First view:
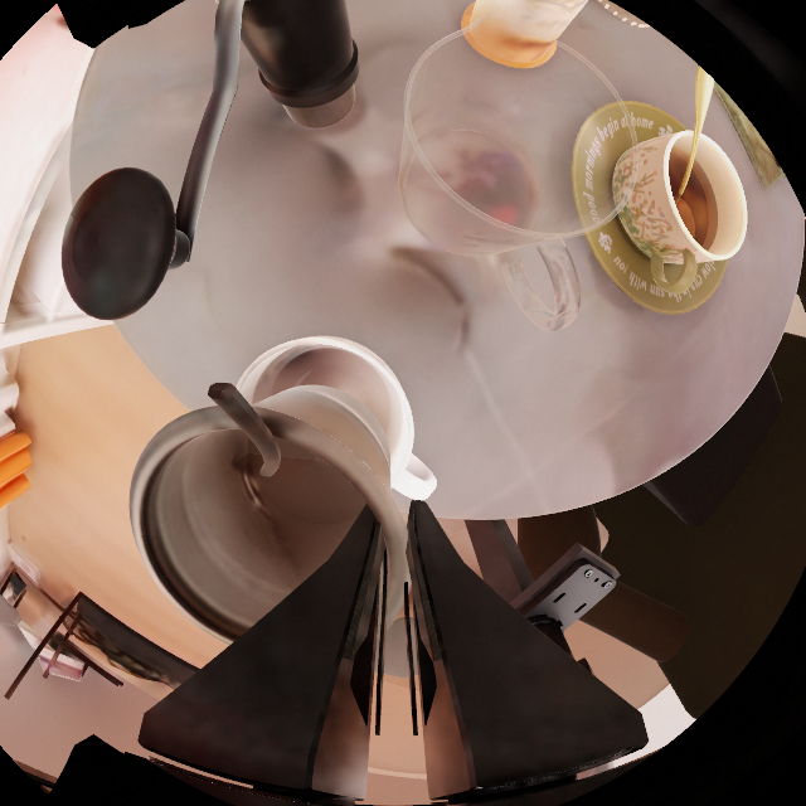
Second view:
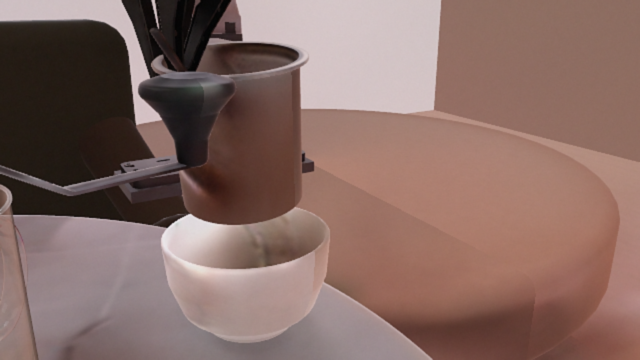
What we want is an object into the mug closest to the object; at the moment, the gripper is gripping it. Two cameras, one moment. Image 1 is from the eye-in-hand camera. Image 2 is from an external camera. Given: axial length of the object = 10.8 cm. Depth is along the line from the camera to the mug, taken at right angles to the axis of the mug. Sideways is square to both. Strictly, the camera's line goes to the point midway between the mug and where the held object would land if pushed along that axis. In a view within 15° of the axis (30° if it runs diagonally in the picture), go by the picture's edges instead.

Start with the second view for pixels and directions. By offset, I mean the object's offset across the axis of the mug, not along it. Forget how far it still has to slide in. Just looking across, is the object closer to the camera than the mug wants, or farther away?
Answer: farther away
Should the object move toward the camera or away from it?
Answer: toward
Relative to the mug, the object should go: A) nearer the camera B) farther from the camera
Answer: A
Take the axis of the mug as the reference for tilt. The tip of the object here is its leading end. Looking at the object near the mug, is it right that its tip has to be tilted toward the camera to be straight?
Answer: Yes
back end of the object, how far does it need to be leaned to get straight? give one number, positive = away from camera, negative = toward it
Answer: +7°
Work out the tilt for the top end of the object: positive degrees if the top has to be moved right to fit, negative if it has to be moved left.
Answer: +2°
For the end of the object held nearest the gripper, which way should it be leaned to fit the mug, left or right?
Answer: right
